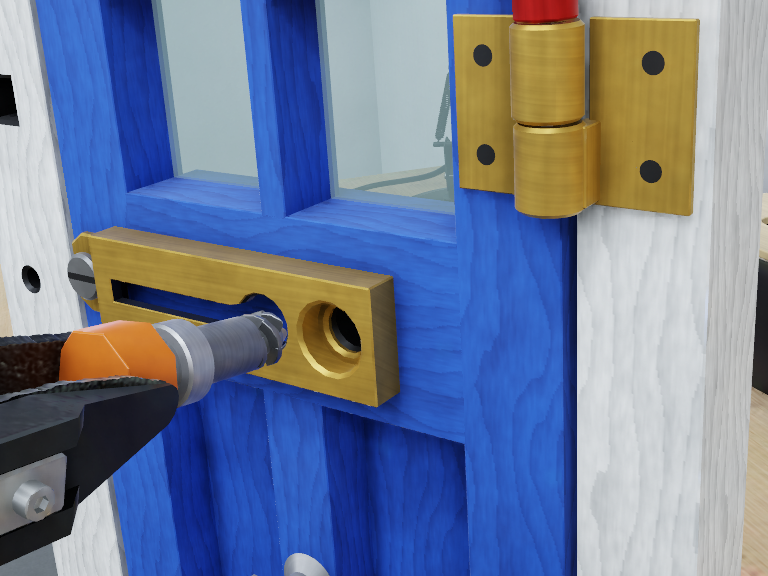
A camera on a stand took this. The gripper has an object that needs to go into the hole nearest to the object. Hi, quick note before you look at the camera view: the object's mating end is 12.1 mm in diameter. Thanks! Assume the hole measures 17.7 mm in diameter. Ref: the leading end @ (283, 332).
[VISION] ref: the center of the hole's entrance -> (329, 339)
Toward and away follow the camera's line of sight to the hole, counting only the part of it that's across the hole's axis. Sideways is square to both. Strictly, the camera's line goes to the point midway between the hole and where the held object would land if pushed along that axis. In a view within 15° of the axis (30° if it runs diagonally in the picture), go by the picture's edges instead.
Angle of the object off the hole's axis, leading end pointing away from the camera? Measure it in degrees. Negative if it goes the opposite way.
+7
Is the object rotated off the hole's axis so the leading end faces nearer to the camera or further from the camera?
further
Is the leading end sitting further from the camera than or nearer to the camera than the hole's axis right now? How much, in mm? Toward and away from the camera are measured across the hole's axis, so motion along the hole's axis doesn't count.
nearer, 7 mm
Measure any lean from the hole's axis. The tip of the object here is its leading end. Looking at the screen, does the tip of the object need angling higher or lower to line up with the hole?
Higher
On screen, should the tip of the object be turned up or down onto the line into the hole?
up
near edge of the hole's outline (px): (354, 326)
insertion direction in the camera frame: [0.58, -0.31, 0.75]
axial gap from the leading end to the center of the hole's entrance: 18 mm
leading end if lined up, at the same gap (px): (279, 367)
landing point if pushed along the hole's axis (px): (334, 306)
